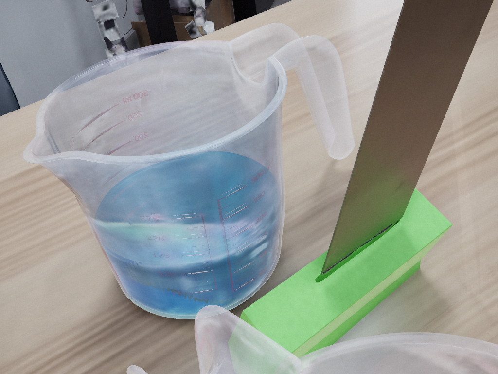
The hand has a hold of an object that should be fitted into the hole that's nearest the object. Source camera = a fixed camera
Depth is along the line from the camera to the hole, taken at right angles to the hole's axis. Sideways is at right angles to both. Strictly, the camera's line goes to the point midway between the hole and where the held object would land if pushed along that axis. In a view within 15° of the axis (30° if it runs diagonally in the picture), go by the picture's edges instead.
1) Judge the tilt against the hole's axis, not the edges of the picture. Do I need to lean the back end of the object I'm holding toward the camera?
Yes.

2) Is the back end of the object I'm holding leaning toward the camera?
No.

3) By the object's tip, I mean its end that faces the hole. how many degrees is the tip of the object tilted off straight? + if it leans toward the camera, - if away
+6°

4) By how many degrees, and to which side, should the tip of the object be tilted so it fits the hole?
10° to the left
